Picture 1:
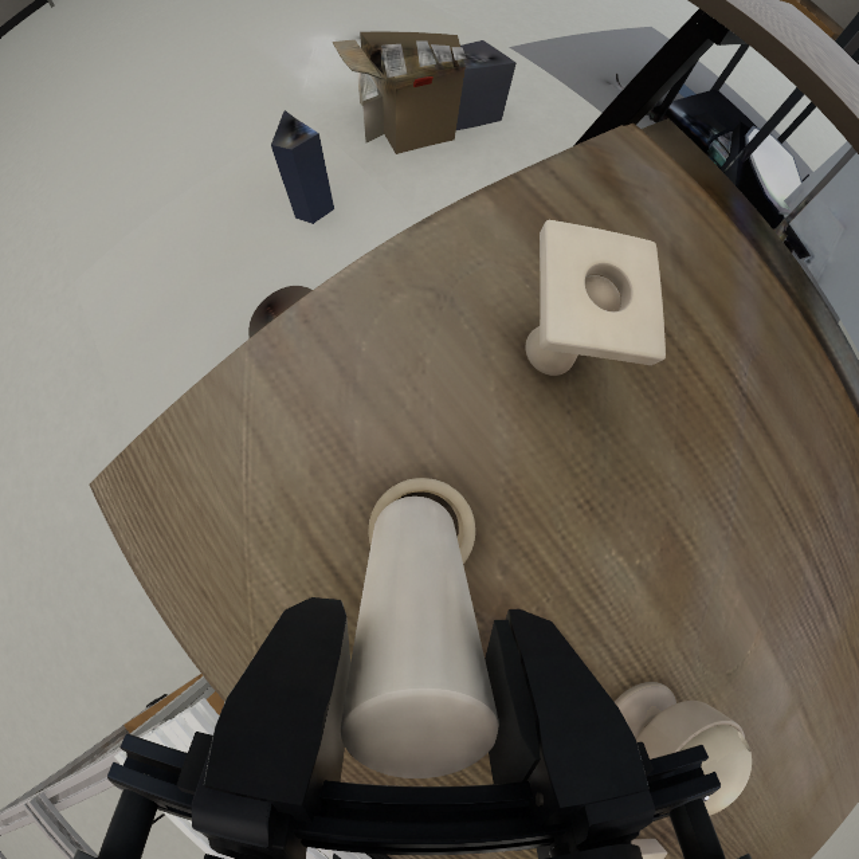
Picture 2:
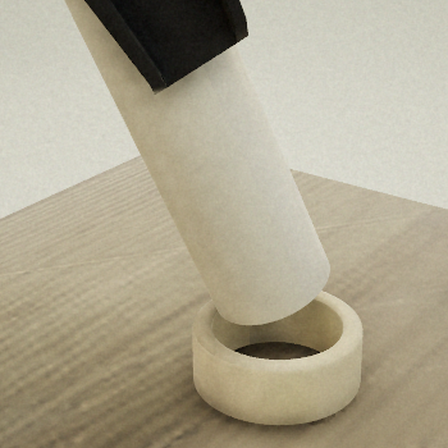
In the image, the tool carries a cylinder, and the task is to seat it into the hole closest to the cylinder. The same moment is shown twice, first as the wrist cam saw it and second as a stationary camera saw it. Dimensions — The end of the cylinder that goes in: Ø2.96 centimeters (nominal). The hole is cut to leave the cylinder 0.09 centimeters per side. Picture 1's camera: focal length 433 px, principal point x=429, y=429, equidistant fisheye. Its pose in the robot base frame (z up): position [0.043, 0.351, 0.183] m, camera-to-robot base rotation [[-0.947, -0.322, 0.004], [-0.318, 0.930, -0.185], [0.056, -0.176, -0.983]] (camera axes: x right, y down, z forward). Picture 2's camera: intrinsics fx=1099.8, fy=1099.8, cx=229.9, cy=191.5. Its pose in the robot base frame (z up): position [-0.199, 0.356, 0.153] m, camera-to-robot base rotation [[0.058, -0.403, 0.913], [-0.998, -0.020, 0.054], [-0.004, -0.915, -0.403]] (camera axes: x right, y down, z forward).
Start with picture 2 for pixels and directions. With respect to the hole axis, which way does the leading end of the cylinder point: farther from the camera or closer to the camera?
Farther
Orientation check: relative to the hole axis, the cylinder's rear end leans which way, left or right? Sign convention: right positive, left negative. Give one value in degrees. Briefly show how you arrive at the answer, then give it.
Leading end at x=272, y=284
50 mm back along its center line: x=195, y=112
If it were straight, that would be at x=275, y=88
The difference has a component of 78.9 px left
At about 4.48 px/mm, that's 78.9 / 4.48 = 17.6 mm
Its rear end leans asin(17.6 / 50) = 21° that way, so its leading end points right
Final answer: -21
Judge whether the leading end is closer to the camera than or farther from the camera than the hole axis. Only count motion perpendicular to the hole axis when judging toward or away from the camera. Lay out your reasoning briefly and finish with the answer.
Leading end at x=272, y=284, hole at x=277, y=322
Gap along the axis ≈ 8.6 mm
Pushed straight in, it lands at x=272, y=315
Its miss has a component of 6.1 px farther from the camera
Scale that way ≈ 2.08 px/mm
Offset = 6.1 / 2.08 = 2.9 mm
Final answer: Farther
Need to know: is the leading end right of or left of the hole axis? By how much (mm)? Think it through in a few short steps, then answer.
Leading end at x=272, y=284, hole at x=277, y=322
Gap along the axis ≈ 8.6 mm
Pushed straight in, it lands at x=272, y=315
Its miss has a component of 5.4 px left
Scale that way ≈ 4.09 px/mm
Offset = 5.4 / 4.09 = 1.3 mm
Final answer: Left, 1.3 mm
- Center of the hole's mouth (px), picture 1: x=422, y=531
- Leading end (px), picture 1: x=414, y=533
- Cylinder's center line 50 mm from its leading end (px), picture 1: x=420, y=615
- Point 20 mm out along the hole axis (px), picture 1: x=424, y=534
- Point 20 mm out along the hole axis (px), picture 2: x=278, y=248
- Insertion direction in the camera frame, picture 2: [0.00, 0.92, 0.40]
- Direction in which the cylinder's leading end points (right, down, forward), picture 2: [0.36, 0.81, 0.47]
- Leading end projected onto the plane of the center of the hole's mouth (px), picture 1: x=413, y=532
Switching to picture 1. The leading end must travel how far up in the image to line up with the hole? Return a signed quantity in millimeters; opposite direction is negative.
0.4
